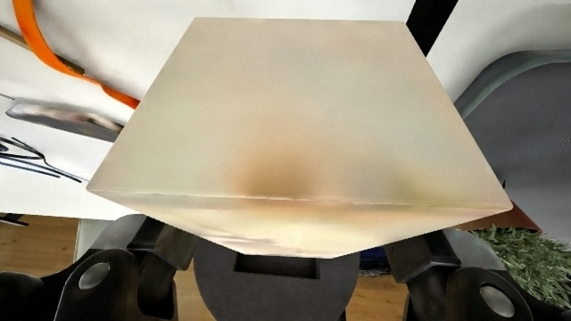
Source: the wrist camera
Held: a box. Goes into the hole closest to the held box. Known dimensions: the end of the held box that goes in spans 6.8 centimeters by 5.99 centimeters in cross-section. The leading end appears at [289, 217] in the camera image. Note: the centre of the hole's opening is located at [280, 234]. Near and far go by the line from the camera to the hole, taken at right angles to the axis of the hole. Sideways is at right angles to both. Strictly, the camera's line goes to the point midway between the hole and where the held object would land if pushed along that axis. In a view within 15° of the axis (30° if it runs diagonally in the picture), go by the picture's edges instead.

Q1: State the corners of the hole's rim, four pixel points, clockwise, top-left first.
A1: [247, 197], [318, 206], [320, 279], [232, 271]

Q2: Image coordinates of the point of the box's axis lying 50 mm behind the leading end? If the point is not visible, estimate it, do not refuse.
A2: [290, 197]

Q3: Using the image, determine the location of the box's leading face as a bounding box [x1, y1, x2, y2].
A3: [244, 183, 331, 258]

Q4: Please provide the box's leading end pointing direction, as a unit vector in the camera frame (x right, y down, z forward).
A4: [0.00, 0.51, 0.86]

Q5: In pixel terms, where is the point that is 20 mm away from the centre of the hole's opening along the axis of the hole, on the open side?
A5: [282, 229]

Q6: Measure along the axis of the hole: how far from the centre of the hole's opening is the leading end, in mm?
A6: Unclear from nearly end-on: roughly 0 to 19 mm. A look from the side would settle it.

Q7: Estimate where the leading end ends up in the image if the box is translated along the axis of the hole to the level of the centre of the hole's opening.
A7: [287, 221]

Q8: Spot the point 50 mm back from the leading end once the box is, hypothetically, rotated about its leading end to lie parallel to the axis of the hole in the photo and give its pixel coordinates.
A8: [299, 193]

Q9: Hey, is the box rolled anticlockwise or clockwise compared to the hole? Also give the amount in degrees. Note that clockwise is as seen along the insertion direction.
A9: anticlockwise, 2°

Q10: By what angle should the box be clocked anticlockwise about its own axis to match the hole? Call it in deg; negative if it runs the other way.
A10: -2

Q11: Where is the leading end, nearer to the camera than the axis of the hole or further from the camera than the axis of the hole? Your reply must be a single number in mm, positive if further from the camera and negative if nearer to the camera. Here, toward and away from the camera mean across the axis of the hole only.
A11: 13.2

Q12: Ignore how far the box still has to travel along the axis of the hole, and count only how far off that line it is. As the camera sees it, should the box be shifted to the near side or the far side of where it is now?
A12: the near side

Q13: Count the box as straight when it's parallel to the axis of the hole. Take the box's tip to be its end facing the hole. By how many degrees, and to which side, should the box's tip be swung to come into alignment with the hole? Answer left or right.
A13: 5 degrees, left

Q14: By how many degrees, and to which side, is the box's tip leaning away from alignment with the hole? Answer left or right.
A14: 5 degrees, right

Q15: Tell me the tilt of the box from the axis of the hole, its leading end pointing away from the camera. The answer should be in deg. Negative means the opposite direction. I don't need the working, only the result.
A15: 6

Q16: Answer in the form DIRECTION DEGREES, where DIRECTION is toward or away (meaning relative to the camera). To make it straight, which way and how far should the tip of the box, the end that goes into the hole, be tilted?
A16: toward 6
